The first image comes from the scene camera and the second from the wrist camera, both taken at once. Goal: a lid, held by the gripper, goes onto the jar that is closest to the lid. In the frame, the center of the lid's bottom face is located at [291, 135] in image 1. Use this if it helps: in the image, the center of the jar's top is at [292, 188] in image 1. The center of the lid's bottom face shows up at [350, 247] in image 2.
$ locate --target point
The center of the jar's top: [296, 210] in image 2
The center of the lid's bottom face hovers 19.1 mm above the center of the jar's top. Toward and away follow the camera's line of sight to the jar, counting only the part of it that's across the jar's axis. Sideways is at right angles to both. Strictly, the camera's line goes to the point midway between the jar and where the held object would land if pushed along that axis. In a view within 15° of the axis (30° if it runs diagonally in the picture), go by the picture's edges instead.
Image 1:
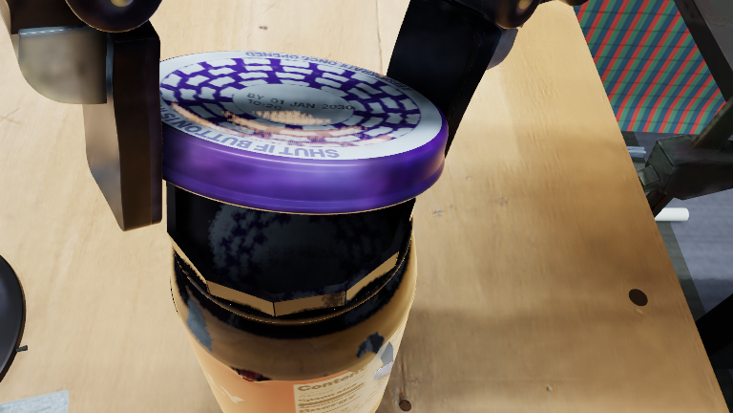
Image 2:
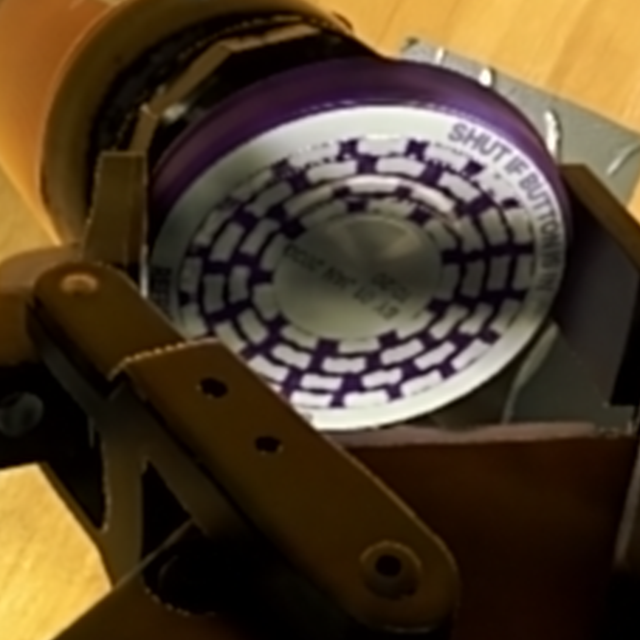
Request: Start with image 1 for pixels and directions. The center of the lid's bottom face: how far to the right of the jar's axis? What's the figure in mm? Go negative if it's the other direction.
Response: 0.3
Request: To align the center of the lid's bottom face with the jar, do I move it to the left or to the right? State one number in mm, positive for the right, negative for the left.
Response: -0.3
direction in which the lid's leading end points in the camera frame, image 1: [-0.15, 0.86, 0.48]
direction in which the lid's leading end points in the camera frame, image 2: [-0.01, -0.55, 0.83]
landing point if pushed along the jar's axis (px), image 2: [295, 209]
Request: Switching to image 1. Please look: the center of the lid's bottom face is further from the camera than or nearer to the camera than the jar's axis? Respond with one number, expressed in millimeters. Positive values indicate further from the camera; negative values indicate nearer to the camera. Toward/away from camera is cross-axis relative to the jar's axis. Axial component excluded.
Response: -0.2
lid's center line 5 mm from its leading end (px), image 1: [293, 113]
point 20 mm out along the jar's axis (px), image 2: [354, 251]
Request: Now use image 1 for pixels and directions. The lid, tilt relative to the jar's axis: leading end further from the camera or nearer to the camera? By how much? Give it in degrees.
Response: nearer, 25°
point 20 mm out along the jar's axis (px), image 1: [289, 132]
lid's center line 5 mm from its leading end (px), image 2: [355, 269]
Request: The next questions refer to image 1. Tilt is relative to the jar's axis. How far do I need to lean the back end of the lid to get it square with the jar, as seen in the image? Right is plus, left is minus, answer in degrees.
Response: -8°
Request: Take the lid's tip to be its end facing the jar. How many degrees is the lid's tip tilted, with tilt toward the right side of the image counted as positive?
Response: -8°
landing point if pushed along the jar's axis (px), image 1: [293, 188]
